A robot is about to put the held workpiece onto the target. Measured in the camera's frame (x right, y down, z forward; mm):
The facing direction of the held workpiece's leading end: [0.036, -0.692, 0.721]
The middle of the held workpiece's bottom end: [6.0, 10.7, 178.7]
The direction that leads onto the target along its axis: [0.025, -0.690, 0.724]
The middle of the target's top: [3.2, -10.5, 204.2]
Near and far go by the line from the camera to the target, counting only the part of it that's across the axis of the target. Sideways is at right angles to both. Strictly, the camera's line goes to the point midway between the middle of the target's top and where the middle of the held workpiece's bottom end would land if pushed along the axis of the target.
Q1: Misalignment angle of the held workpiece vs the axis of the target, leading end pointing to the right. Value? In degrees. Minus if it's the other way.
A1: +0.7
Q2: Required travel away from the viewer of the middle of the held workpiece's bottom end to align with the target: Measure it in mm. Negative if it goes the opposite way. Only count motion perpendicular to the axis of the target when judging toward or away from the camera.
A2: +2
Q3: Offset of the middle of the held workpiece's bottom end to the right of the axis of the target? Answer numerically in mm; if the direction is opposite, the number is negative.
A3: +4
